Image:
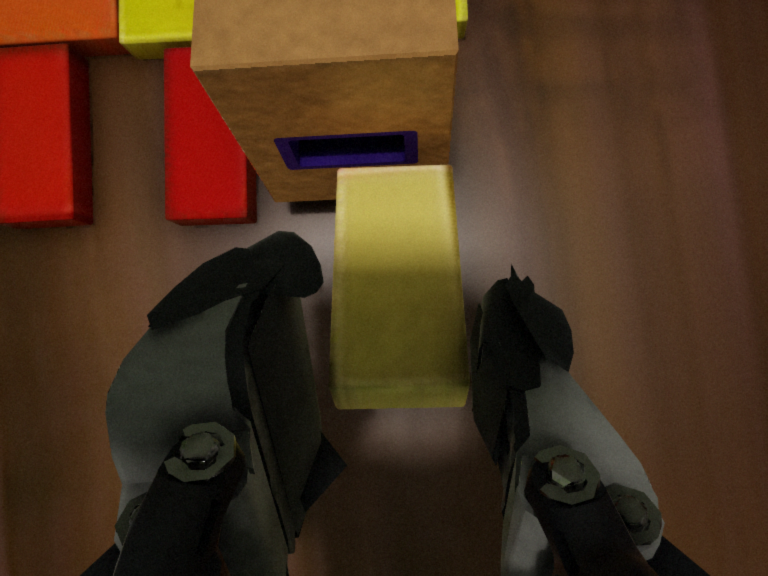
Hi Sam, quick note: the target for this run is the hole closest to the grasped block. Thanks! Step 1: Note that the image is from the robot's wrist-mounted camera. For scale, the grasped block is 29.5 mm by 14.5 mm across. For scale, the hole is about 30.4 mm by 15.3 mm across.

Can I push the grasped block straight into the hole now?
Not yet. Tilt the grasped block's back end 15° away from the viewer, pivoting on its leading end. Move the grasped block 12.3 mm to the left and 1.2 mm away from the viewer. Then push it straight in.
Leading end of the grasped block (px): (395, 182)
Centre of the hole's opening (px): (348, 151)
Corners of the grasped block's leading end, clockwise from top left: (336, 166), (452, 162), (449, 198), (342, 201)
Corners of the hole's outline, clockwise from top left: (287, 140), (403, 134), (405, 161), (299, 166)
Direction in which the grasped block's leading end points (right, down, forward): [-0.01, -0.87, 0.50]
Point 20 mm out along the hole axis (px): (349, 220)
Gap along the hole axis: 10.0 mm
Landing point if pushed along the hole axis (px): (394, 148)
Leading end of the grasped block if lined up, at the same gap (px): (349, 185)
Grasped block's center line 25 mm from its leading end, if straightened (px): (398, 273)
